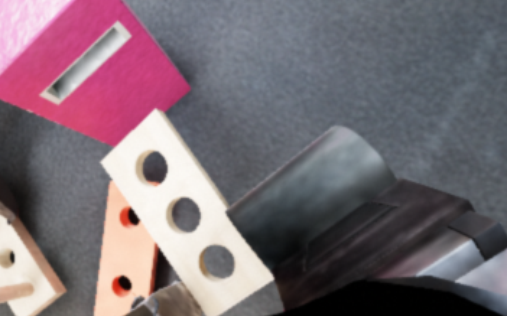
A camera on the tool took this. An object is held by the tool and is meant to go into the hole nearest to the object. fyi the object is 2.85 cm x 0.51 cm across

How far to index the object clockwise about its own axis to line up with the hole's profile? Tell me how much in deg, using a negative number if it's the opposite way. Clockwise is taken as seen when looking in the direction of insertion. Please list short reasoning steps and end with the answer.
Across its leading end, its midline runs from [104, 161] to [159, 109]
Matched to the hole, that would run from [101, 161] to [161, 110]
So it's rolled about 8° counterclockwise
Answer: 8

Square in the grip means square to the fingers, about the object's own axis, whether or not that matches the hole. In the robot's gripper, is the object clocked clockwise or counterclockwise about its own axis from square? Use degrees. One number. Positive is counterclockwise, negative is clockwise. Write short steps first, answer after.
Across its leading end, its midline runs from [104, 161] to [159, 109]
Square in the fingers, that would run from [101, 161] to [161, 110]
So it's rolled about 8° counterclockwise
Answer: 8

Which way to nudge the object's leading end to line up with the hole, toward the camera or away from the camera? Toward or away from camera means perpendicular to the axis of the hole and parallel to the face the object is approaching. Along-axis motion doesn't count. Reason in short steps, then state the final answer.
Leading end at [130, 136], hole at [86, 65]
Gap along the axis ≈ 29.3 mm
Pushed straight in, it lands at [85, 72]
Its miss has a component of 5.9 px away from the camera
Scale that way ≈ 1.89 px/mm
Offset = 5.9 / 1.89 = 3.1 mm
Answer: Toward

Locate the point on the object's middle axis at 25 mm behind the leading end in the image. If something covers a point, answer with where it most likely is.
[170, 193]

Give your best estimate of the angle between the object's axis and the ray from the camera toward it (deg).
67°

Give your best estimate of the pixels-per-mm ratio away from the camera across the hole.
1.9

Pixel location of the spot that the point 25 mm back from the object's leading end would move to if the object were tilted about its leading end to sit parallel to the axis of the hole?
[170, 193]
